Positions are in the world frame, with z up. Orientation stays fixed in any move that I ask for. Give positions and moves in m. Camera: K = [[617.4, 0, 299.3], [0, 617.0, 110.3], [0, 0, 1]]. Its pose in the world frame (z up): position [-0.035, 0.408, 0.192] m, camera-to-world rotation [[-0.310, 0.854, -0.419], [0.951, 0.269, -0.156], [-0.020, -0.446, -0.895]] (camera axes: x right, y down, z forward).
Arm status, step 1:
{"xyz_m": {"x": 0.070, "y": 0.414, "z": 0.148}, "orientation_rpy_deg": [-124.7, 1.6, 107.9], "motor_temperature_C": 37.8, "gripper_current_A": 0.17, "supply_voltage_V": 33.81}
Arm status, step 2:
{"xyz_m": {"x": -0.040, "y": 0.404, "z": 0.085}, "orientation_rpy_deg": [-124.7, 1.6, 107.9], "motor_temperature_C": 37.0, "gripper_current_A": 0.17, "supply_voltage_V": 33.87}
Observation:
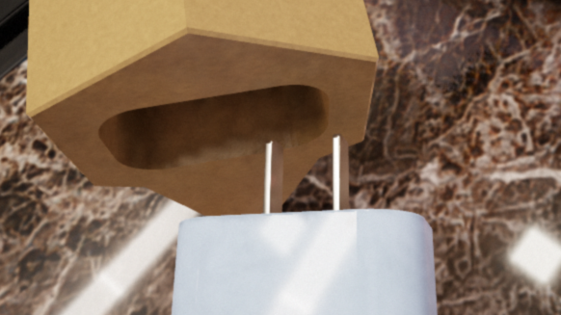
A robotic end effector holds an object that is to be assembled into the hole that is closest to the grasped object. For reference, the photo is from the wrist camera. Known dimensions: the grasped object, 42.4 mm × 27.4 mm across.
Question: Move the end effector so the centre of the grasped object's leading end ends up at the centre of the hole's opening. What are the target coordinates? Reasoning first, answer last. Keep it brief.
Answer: Now at {"x": -0.040, "y": 0.404, "z": 0.085}
Move by {"x": 0.001, "y": -0.018, "z": -0.005}
x: -0.040 + 0.001 = -0.039
y: 0.404 - 0.018 = 0.386
z: 0.085 - 0.005 = 0.080
Final answer: {"x": -0.039, "y": 0.386, "z": 0.080}
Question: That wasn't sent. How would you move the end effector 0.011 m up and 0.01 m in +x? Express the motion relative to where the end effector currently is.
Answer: {"x": 0.010, "y": 0.000, "z": 0.011}
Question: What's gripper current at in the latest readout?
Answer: 0.17 A
